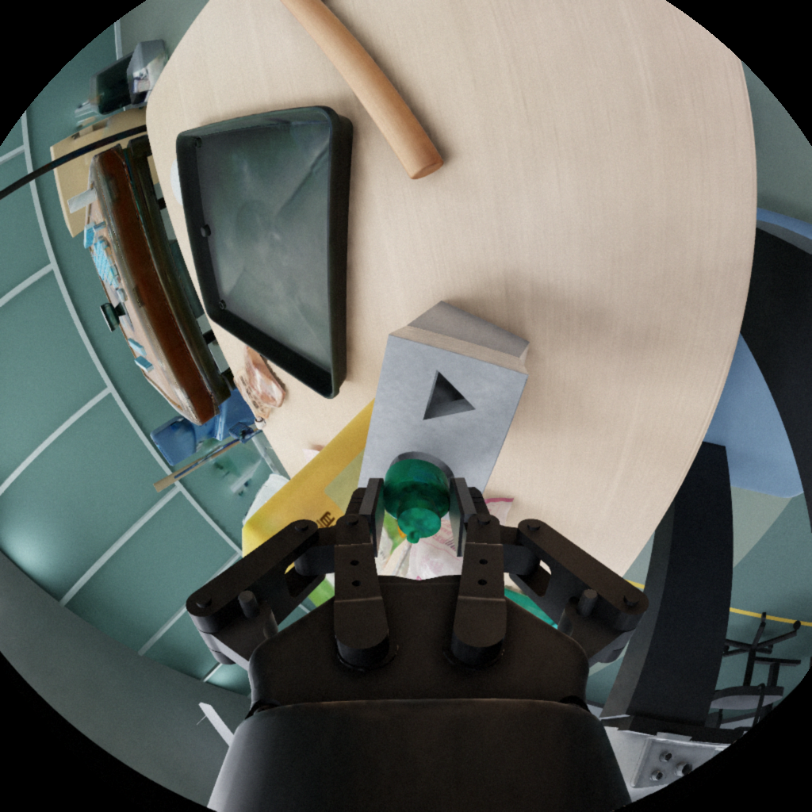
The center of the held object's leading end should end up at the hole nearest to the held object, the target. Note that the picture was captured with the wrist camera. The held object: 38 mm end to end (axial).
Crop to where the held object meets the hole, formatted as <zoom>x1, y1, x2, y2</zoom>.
<zoom>340, 400, 490, 550</zoom>
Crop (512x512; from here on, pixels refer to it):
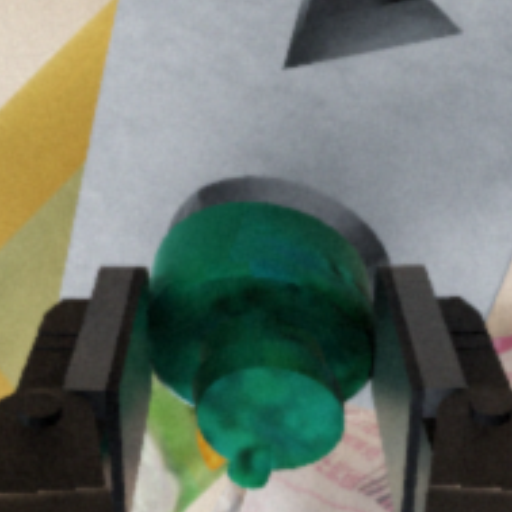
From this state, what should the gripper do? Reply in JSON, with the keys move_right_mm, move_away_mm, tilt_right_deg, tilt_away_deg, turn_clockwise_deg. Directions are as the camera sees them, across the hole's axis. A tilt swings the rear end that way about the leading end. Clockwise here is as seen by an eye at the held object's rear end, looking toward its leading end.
{"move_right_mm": 1.8, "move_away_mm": 4.8, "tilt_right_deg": -12, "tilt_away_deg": 5, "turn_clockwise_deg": 0}
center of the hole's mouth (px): [278, 265]
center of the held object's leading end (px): [260, 283]
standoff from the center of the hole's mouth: 14 mm
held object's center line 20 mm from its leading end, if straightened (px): [234, 355]
